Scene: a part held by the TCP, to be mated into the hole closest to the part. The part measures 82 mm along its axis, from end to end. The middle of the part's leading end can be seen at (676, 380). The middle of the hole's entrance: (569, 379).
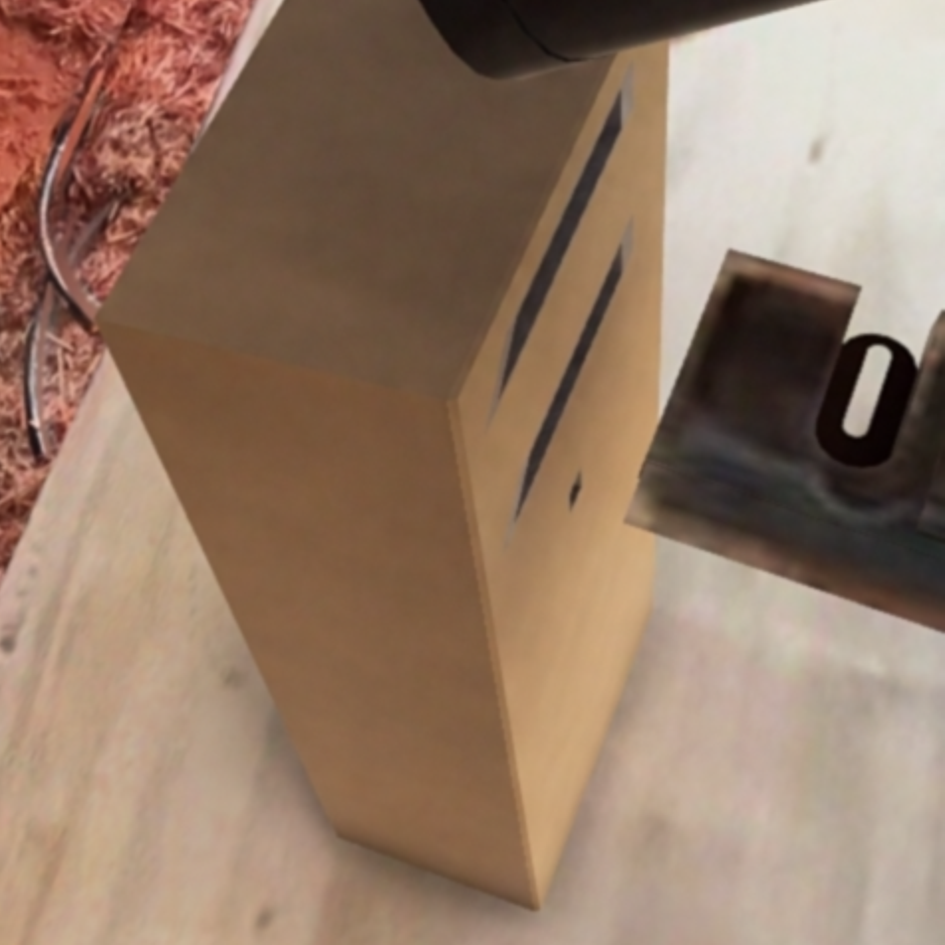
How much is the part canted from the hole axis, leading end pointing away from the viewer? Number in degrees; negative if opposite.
-8
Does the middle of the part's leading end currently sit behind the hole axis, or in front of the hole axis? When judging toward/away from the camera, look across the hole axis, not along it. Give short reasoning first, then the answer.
Leading end at (676, 380), hole at (569, 379)
Gap along the axis ≈ 8.8 mm
Pushed straight in, it lands at (568, 357)
Its miss has a component of 6.3 px toward the viewer
Scale that way ≈ 2.7 px/mm
Offset = 6.3 / 2.7 = 2.3 mm
Final answer: In front
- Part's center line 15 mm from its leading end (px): (867, 441)
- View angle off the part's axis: 89°
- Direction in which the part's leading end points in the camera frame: [-0.90, -0.35, 0.27]
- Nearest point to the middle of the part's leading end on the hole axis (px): (674, 402)
